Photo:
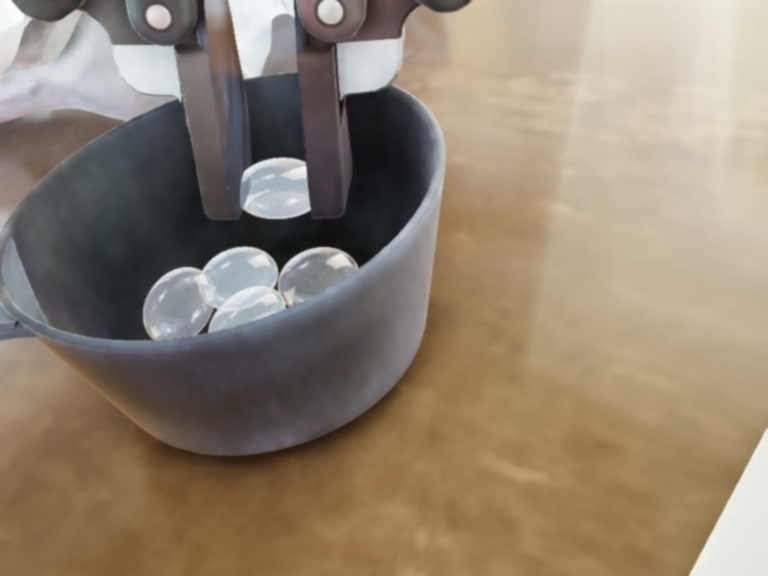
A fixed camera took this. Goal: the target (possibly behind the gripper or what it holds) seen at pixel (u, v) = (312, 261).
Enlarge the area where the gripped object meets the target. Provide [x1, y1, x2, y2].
[160, 100, 370, 310]
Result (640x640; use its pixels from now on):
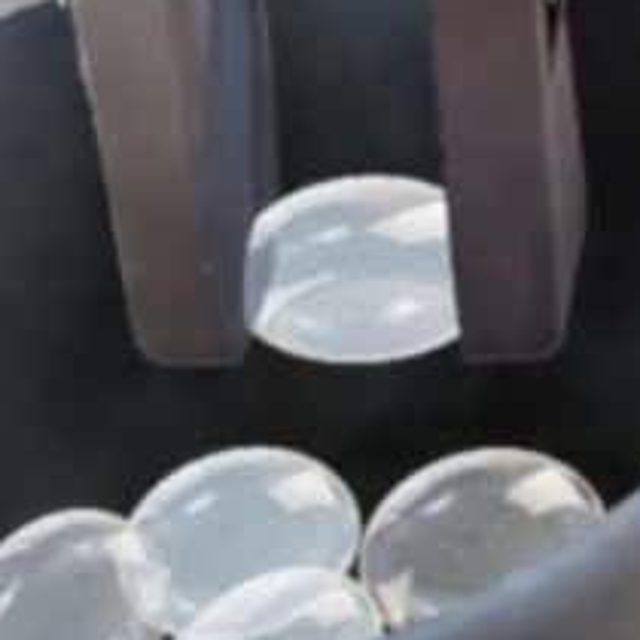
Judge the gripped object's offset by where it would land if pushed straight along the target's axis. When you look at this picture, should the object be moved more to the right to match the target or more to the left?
right
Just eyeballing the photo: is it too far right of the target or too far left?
It's too far left.
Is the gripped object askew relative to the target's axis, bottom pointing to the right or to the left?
left
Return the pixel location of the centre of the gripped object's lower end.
(371, 315)
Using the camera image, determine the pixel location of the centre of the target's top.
(465, 491)
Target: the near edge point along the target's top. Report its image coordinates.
(479, 536)
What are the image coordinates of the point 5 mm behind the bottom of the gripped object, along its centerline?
(364, 251)
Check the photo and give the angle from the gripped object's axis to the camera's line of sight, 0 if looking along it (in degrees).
63
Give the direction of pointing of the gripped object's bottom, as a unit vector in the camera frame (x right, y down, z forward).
[0.03, 0.84, 0.53]
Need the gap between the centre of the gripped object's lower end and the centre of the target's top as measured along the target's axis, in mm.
17.3
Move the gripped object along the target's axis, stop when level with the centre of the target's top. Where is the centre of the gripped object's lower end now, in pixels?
(432, 503)
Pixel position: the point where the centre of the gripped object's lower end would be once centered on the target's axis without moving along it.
(406, 303)
